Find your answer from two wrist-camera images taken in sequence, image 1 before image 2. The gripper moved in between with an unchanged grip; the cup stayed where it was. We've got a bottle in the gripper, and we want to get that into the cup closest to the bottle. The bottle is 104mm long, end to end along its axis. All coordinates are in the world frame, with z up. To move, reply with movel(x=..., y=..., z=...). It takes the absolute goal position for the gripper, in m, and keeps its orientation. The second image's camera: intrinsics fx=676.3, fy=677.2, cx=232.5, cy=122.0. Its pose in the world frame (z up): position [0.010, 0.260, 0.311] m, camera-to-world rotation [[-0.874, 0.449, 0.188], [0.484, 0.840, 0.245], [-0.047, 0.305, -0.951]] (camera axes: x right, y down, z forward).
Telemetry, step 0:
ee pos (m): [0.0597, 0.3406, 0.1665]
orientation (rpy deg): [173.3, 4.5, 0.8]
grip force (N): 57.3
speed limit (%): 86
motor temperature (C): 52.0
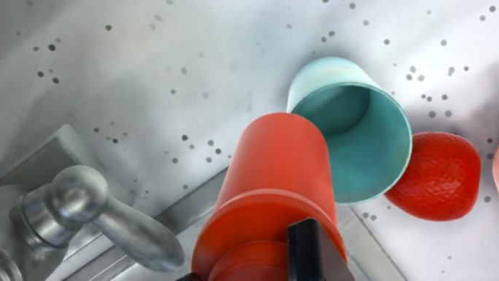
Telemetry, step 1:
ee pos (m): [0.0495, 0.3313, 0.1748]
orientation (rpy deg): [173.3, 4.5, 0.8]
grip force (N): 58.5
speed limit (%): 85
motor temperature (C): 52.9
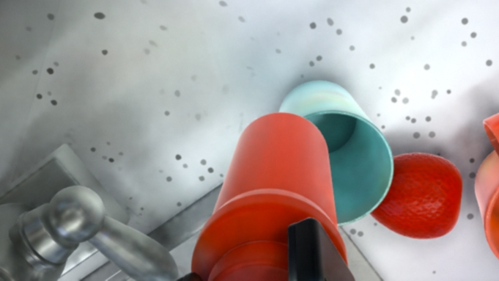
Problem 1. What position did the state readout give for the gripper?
[0.0495, 0.3313, 0.1748]

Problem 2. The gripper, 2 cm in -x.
movel(x=0.0295, y=0.3313, z=0.1748)

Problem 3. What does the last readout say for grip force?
58.5 N
